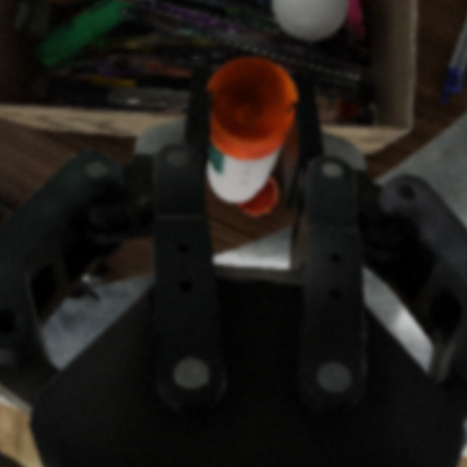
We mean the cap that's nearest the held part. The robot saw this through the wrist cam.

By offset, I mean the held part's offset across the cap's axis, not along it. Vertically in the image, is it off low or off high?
High
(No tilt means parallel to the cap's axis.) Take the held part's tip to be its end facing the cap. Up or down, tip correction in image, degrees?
Up 9°
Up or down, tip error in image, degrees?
Down 9°
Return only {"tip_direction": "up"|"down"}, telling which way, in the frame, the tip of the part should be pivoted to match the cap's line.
{"tip_direction": "up"}
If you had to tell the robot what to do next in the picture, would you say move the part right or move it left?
I'd say move it right.
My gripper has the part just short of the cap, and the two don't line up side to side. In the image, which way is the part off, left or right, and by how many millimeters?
Left, 4.5 mm
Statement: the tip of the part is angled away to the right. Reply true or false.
false
